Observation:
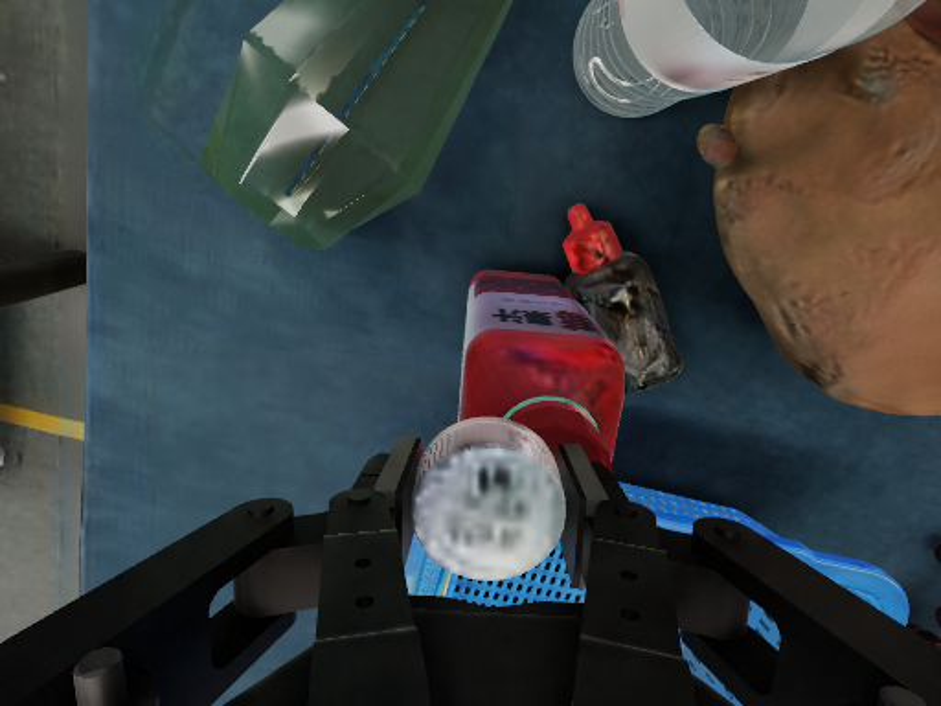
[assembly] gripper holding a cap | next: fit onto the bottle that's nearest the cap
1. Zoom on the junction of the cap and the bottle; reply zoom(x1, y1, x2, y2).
zoom(180, 240, 590, 650)
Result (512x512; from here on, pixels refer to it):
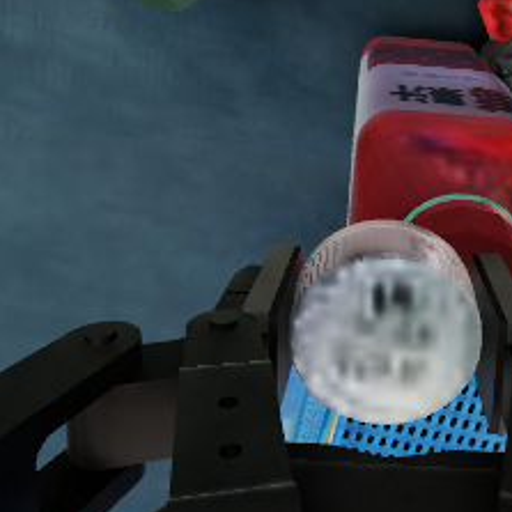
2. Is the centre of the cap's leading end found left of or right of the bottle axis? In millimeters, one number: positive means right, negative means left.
-19.3
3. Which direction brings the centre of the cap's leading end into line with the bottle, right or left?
Right
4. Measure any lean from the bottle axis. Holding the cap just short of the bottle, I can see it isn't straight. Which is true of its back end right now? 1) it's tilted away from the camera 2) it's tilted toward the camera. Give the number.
2
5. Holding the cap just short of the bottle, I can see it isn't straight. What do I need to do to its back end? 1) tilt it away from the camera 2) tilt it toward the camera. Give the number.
1
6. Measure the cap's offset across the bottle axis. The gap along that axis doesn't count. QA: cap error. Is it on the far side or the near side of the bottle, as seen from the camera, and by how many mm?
Near side, 5.0 mm
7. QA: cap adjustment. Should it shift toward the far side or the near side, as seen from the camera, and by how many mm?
Far side, 5.0 mm
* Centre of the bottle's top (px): x=468, y=296
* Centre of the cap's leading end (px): x=383, y=302
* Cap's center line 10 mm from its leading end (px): x=384, y=326
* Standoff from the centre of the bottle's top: 5.8 mm
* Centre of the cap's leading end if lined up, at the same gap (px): x=471, y=310
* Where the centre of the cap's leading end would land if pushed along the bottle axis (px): x=383, y=288
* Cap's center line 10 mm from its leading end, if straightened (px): x=384, y=329
